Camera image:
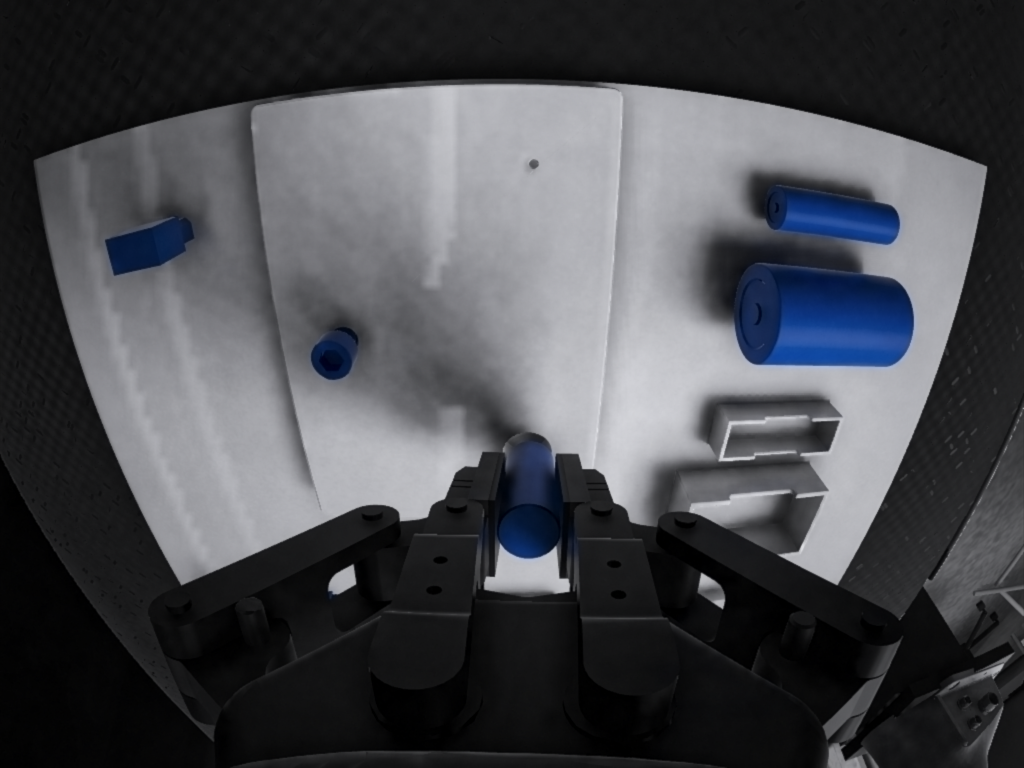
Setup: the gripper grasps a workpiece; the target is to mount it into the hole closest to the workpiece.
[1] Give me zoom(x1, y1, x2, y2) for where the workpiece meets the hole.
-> zoom(390, 390, 620, 620)
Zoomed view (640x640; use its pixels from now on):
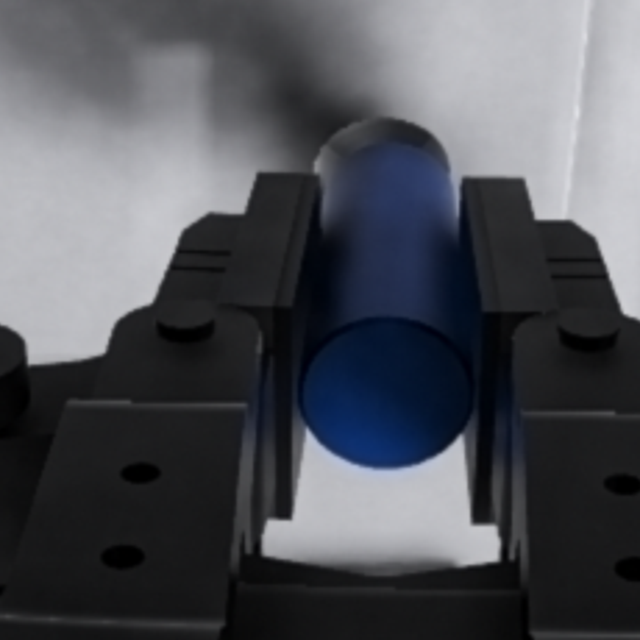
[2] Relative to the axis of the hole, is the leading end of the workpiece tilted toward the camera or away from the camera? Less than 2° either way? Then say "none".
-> Away
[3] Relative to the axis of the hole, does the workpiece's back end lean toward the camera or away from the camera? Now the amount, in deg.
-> Toward, 17°
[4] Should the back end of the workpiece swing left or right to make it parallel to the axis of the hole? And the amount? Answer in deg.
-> Right, 2°
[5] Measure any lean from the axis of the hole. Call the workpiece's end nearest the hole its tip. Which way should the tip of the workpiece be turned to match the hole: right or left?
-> Left
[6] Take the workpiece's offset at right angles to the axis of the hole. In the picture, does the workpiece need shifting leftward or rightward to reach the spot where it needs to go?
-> It needs shifting leftward.
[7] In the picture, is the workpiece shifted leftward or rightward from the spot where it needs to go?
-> It's shifted rightward.
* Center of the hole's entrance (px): (381, 174)
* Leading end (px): (389, 203)
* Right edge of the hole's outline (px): (448, 168)
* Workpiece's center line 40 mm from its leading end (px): (387, 352)
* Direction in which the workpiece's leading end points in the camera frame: [0.04, -0.22, 0.98]
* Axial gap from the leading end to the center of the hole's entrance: 6 mm
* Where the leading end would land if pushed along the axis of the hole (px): (387, 173)
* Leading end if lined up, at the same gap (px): (384, 204)
